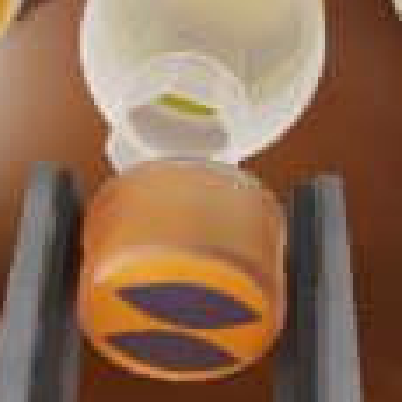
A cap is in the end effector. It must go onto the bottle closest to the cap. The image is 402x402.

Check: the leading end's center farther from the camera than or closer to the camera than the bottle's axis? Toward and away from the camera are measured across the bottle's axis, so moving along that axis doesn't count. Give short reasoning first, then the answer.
Leading end at [185, 234], bottle at [173, 150]
Gap along the axis ≈ 31.5 mm
Pushed straight on, it lands at [203, 145]
Its miss has a component of 11.4 px closer to the camera
Scale that way ≈ 4.26 px/mm
Offset = 11.4 / 4.26 = 2.7 mm
So: Closer
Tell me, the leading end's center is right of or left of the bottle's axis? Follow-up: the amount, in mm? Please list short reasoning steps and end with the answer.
Leading end at [185, 234], bottle at [173, 150]
Gap along the axis ≈ 31.5 mm
Pushed straight on, it lands at [203, 145]
Its miss has a component of 28.1 px right
Scale that way ≈ 4.92 px/mm
Offset = 28.1 / 4.92 = 5.7 mm
So: 5.7 mm right
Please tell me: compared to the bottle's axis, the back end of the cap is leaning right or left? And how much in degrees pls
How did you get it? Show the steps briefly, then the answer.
Leading end at [185, 234]
10 mm back along its center line: [182, 275]
If it were straight, that would be at [177, 270]
The difference has a component of 6.1 px right
At about 6.34 px/mm, that's 6.1 / 6.34 = 1.0 mm
Its back end leans asin(1.0 / 10) = 6° that way, so its leading end points left
So: 6 degrees right
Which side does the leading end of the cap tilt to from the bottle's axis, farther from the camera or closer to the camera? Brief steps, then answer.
Leading end at [185, 234]
10 mm back along its center line: [182, 275]
If it were straight, that would be at [177, 270]
The difference has a component of 4.3 px farther from the camera
At about 4.88 px/mm, that's 4.3 / 4.88 = 0.9 mm
Its back end leans asin(0.9 / 10) = 5° that way, so its leading end points closer to the camera
So: Closer
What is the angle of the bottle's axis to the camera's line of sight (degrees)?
30
